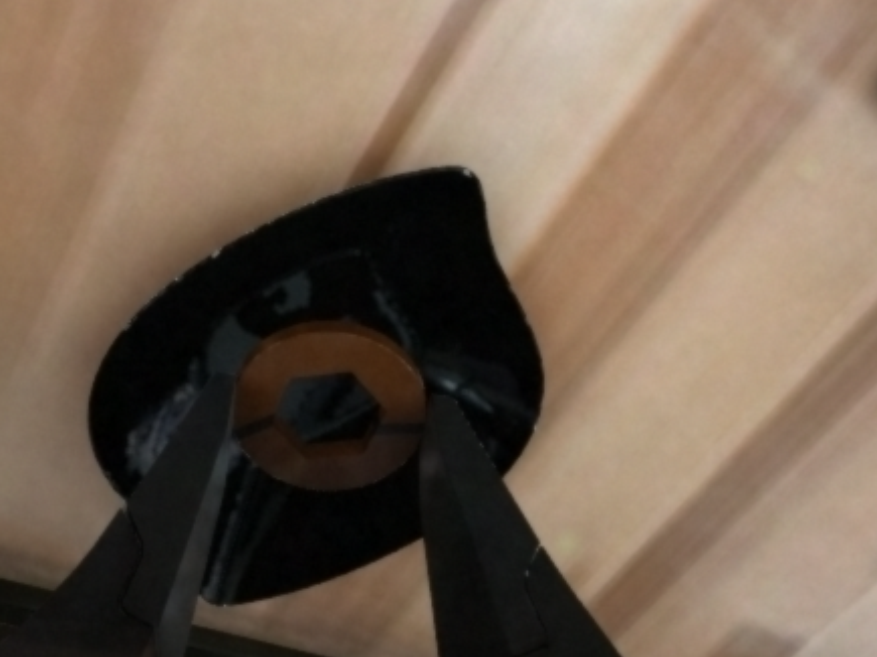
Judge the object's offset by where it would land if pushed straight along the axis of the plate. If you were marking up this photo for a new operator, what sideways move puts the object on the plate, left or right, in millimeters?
Left, 1.8 mm
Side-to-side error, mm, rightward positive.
1.8 mm
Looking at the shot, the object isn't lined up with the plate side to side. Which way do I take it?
Left
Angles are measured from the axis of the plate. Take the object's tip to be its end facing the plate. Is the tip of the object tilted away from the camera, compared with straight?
Yes
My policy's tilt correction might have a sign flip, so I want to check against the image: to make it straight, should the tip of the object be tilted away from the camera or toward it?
The tip should be tilted toward the camera.
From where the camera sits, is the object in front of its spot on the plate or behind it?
in front
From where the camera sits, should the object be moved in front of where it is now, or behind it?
behind
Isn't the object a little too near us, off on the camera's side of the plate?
Yes
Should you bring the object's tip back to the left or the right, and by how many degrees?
The left, 9°
